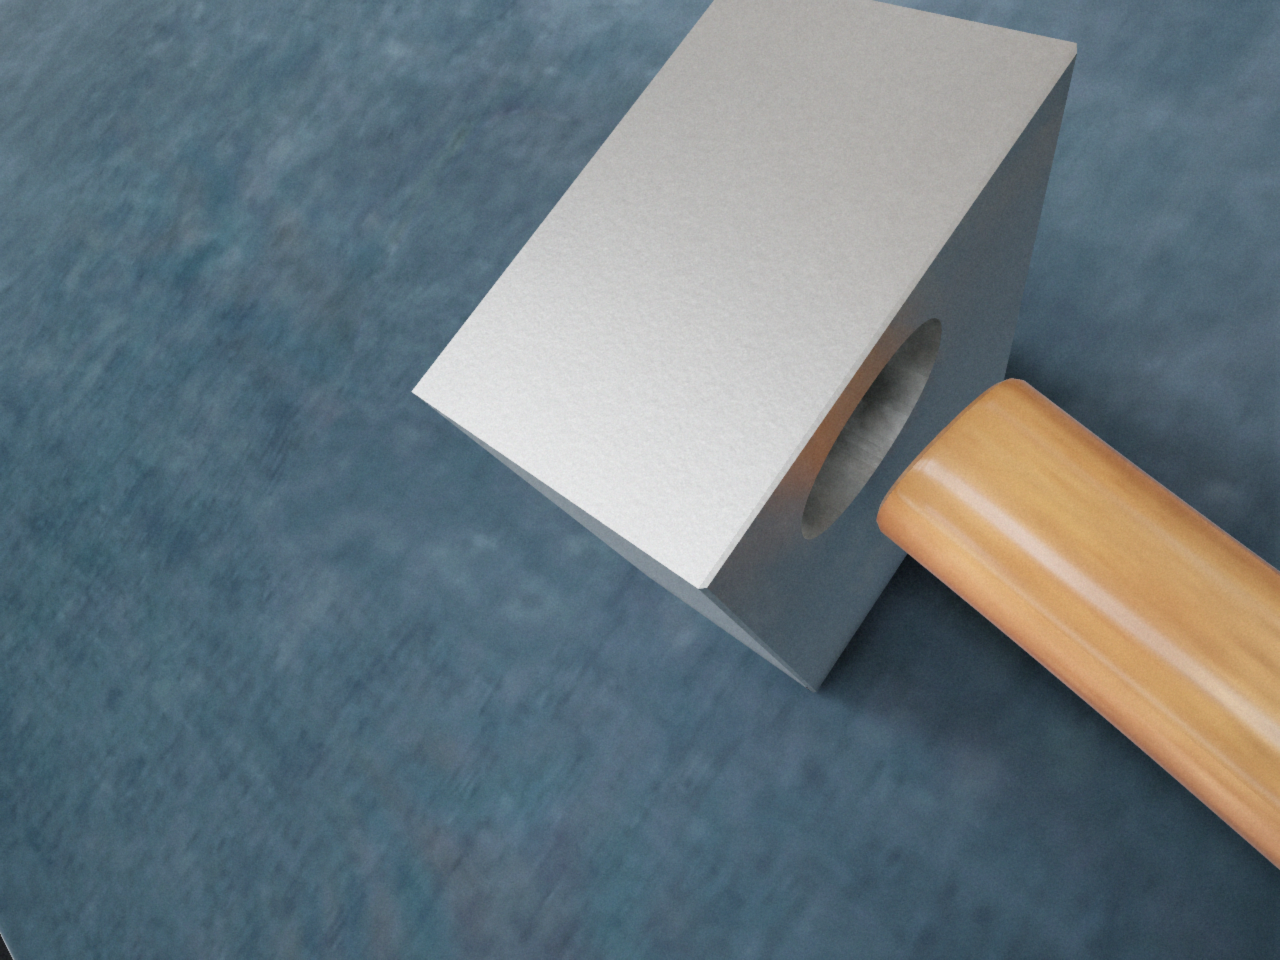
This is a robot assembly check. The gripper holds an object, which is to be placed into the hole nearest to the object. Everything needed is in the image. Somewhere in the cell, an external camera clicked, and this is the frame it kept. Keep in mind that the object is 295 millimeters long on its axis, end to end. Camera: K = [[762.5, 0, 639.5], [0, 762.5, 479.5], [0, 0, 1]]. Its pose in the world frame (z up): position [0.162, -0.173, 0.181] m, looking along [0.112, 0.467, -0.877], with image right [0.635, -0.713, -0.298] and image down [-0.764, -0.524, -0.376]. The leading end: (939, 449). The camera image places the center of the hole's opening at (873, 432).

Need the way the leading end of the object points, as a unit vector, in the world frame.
[0.12, 0.99, 0.07]
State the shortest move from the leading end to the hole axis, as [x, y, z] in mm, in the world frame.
[-5.8, -0.4, 9.4]
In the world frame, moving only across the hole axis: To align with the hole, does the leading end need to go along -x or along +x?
-x
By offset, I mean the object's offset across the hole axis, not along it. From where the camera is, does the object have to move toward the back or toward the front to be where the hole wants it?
front
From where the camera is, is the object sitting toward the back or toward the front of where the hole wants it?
back
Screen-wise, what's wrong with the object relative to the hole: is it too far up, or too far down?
It's too far up on the screen.
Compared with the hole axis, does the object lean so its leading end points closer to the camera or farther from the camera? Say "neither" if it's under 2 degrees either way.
neither
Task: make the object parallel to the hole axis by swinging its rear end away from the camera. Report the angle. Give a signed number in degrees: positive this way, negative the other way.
0
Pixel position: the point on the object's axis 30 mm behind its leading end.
(1133, 598)
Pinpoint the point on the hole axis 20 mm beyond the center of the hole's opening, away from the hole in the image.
(1020, 505)
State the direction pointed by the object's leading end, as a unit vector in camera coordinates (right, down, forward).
[-0.65, -0.64, 0.41]
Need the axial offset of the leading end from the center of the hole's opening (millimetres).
6.6 mm
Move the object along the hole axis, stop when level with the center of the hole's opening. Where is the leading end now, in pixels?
(897, 428)
